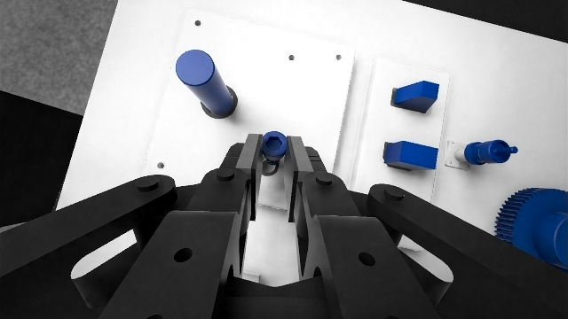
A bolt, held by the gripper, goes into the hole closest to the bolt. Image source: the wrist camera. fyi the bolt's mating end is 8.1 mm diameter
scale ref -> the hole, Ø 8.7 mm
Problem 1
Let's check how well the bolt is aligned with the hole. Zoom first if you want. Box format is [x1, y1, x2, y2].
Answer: [220, 90, 320, 190]
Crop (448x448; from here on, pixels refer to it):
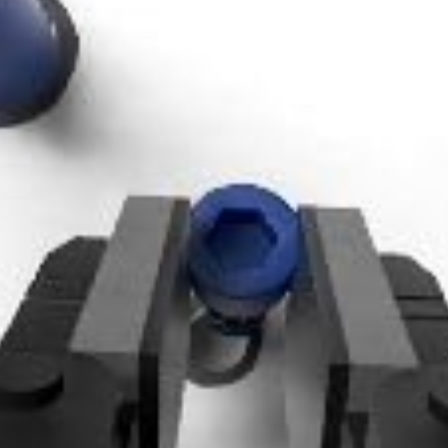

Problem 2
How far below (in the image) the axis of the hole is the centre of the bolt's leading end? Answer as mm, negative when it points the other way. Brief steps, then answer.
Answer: Lower end at x=236, y=308, hole at x=215, y=338
Gap along the axis ≈ 1.9 mm
Pushed straight in, it lands at x=236, y=309
Its miss has a component of 29.3 px toward the top of the picture
Scale that way ≈ 7.47 px/mm
Offset = 29.3 / 7.47 = 3.9 mm
Answer: -3.9

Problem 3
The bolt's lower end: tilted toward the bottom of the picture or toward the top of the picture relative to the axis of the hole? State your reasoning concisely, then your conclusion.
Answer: Lower end at x=236, y=308
20 mm back along its center line: x=240, y=263
If it were straight, that would be at x=237, y=295
The difference has a component of 32.1 px toward the top of the picture
At about 8.97 px/mm, that's 32.1 / 8.97 = 3.6 mm
Its rear end leans asin(3.6 / 20) = 10° that way, so its lower end points toward the bottom of the picture
Answer: Down

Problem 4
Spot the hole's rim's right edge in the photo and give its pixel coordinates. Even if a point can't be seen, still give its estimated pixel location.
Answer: x=248, y=339

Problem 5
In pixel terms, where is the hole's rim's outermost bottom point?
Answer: x=215, y=372

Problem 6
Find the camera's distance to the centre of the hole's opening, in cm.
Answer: 12.5 cm

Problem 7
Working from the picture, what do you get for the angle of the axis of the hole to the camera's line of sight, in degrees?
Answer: 2°

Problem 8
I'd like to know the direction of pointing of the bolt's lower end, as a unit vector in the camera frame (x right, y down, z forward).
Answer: [-0.07, 0.25, 0.97]
